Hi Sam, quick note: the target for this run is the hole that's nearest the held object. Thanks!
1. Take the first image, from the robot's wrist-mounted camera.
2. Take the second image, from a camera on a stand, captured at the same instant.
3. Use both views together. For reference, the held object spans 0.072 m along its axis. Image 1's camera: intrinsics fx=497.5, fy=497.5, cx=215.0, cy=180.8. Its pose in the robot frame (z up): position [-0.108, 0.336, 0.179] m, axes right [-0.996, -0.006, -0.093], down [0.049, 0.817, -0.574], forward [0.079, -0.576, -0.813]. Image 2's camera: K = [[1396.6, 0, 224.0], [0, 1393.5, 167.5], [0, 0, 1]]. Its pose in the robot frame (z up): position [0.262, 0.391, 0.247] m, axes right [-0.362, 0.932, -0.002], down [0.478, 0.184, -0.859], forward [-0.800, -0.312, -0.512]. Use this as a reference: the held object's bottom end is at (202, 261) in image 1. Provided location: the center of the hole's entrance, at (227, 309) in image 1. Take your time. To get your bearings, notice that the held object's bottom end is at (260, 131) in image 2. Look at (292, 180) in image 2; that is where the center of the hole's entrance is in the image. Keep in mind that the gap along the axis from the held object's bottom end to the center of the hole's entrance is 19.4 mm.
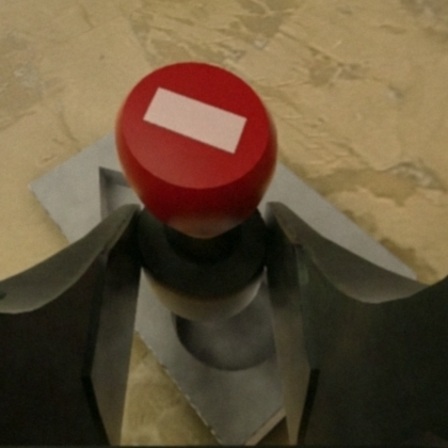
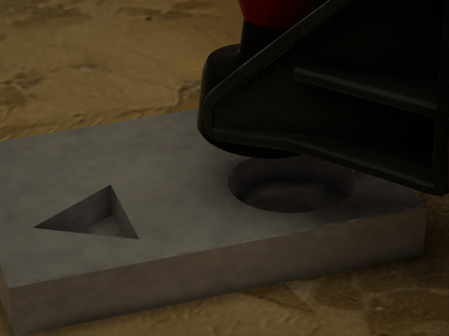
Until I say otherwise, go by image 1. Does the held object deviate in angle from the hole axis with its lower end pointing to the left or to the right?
left
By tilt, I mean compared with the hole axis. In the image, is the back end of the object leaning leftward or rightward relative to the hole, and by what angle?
Rightward, 3°
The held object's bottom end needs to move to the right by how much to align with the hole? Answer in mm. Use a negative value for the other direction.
4.6
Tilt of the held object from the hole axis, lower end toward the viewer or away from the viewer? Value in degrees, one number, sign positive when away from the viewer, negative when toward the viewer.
5
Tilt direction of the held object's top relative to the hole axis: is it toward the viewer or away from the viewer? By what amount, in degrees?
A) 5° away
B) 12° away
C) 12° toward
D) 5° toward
D
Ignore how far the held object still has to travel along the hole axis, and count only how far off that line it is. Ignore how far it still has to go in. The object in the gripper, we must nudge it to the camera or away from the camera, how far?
To the camera, 9.7 mm.
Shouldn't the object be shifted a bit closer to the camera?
Yes
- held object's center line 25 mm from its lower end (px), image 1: (198, 227)
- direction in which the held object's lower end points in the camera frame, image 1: [0.02, 0.51, 0.86]
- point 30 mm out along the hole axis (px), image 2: (294, 96)
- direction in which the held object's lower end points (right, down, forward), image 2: [-0.10, 0.87, 0.47]
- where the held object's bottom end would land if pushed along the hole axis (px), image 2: (259, 185)
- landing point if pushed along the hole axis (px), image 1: (208, 286)
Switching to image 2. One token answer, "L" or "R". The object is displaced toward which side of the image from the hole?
L
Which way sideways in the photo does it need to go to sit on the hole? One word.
right
